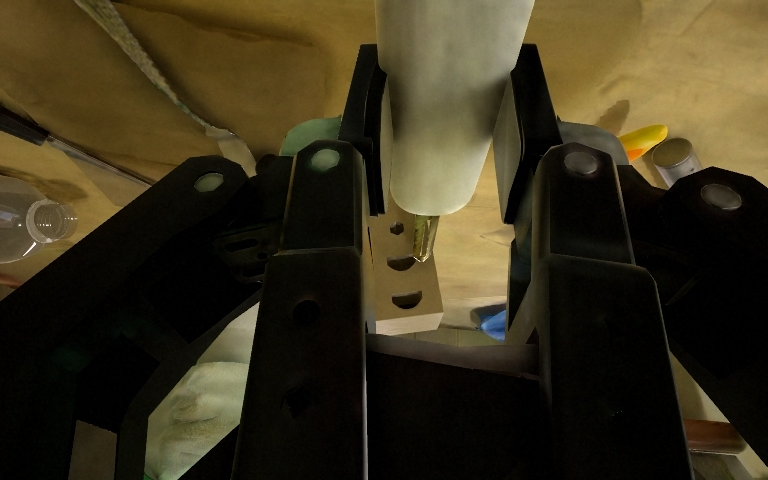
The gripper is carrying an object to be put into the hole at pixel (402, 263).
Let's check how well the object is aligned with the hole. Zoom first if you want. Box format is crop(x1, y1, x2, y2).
crop(350, 190, 470, 310)
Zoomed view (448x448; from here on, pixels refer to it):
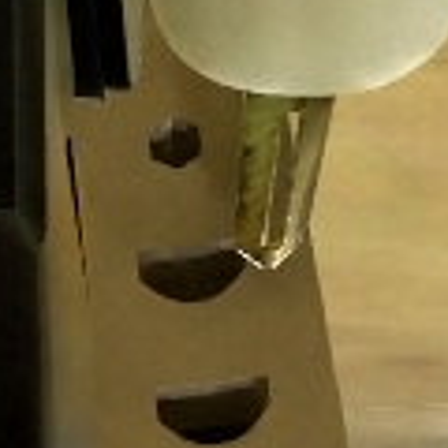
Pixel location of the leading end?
(269, 266)
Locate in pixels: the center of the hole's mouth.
(194, 272)
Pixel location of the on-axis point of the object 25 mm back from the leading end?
(278, 196)
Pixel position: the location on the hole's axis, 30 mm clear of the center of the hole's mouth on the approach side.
(194, 188)
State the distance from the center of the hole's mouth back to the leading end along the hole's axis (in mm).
1.4
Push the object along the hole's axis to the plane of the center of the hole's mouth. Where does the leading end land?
(268, 269)
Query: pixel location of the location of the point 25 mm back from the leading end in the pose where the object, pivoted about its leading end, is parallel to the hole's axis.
(278, 196)
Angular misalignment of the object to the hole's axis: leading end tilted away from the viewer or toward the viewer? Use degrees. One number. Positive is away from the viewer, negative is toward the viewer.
0
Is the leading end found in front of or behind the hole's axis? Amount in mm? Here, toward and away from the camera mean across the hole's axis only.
1.3 mm behind
